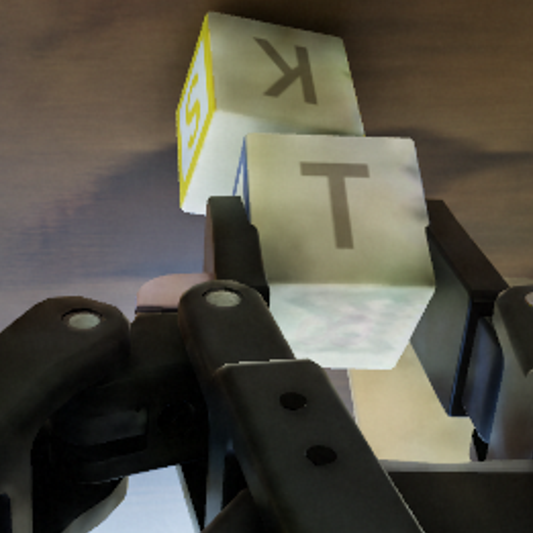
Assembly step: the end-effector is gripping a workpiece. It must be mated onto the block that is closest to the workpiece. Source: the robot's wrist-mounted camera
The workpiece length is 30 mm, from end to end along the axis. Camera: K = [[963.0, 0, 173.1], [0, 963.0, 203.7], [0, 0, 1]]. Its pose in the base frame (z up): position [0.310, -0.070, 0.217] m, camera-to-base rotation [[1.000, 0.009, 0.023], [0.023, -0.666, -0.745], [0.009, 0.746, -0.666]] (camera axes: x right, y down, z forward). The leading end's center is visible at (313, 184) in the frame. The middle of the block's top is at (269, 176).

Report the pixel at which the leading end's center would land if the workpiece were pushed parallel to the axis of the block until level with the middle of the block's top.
(310, 164)
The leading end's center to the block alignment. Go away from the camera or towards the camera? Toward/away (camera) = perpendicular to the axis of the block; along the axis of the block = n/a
Away
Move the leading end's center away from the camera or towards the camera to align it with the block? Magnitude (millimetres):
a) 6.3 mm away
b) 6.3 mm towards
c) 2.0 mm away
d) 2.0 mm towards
c
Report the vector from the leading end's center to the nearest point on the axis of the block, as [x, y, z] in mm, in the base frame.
[-7.5, -3.6, 0.0]
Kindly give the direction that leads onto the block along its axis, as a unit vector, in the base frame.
[0.00, 0.00, -1.00]
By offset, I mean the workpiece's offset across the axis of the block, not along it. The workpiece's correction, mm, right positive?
-8.0 mm
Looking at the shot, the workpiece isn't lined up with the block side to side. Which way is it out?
Right
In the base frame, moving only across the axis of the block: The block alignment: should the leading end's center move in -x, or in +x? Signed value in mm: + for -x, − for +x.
+7.5
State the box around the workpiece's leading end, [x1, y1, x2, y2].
[224, 128, 414, 232]
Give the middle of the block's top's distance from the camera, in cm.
18.6 cm
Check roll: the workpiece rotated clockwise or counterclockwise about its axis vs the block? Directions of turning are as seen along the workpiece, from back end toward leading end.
Counterclockwise
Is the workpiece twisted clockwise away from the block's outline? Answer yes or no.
No
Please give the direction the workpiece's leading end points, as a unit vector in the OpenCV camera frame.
[-0.01, -0.81, 0.58]
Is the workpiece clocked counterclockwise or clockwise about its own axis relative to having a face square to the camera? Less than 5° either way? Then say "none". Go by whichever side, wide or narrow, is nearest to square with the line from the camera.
Clockwise
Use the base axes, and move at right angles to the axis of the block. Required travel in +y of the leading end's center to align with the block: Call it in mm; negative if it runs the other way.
-3.6
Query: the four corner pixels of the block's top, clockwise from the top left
(214, 109), (369, 134), (316, 235), (178, 215)
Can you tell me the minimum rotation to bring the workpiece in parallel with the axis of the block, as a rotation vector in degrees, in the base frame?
[-6, 0, 0]
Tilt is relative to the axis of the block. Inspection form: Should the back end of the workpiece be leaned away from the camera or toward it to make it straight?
The back end should be leaned 6° toward the camera.
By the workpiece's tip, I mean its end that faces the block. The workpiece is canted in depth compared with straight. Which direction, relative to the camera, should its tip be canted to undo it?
Away from the camera
